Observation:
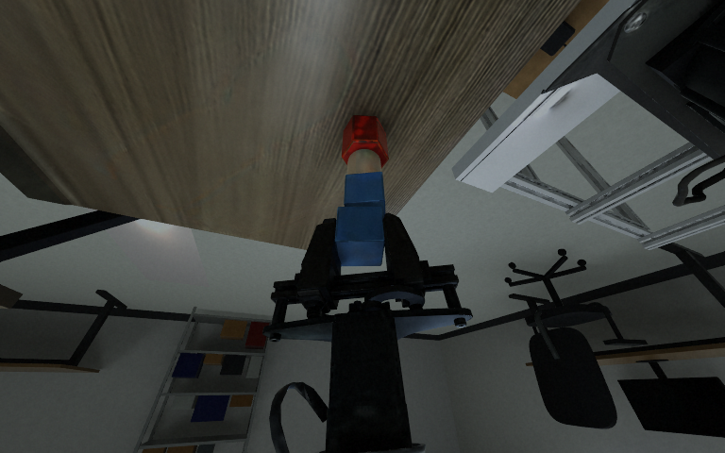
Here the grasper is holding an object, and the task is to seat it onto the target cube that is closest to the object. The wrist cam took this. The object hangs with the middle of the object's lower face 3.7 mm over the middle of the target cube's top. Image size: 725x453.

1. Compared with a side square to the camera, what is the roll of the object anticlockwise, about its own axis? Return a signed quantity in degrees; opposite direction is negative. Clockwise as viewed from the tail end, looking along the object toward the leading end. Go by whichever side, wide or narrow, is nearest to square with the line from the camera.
0
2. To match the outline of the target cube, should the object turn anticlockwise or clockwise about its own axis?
anticlockwise
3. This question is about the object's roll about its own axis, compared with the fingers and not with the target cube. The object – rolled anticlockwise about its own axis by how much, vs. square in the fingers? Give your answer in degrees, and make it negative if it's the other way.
-7
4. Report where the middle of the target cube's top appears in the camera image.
[366, 215]
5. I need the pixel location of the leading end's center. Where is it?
[359, 220]
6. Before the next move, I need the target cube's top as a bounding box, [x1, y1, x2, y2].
[342, 200, 386, 228]
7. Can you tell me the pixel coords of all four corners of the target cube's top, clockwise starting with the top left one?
[342, 203], [385, 200], [386, 225], [349, 228]
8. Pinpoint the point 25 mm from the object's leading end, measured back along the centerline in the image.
[360, 249]
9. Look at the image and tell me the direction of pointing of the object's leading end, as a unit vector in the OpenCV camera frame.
[-0.01, -0.77, 0.64]
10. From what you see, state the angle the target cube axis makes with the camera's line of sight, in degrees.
51°
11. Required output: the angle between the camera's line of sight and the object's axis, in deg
49°
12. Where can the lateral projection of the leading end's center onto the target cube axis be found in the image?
[366, 219]
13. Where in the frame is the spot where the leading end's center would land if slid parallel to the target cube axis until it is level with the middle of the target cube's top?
[359, 216]
